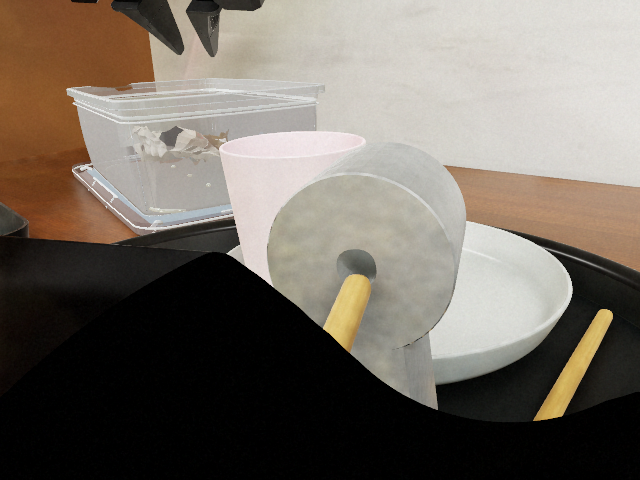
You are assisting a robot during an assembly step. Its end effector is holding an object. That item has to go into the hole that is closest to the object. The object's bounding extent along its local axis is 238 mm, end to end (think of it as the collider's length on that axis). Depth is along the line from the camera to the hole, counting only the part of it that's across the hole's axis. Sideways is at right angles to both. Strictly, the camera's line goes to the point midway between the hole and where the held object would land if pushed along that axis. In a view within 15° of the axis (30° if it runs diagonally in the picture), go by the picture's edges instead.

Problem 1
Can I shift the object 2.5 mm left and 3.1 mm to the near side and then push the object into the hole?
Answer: No. Tilt the object's tail end 5° left and 9° to the near side, pivoting on its leading end. Then make that move, and guide it straight in.

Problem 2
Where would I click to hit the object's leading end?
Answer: (358, 283)

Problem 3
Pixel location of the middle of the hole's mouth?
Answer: (356, 268)

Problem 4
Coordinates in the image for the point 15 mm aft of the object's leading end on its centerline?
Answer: (344, 320)

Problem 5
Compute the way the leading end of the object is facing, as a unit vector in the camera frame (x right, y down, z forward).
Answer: [0.28, -0.50, 0.82]

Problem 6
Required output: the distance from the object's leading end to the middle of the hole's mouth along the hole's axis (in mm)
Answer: 0.5 mm

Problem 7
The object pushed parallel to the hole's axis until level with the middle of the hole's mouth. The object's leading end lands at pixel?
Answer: (359, 282)

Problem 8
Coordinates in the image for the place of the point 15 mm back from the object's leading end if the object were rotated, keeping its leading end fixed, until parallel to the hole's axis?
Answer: (343, 310)
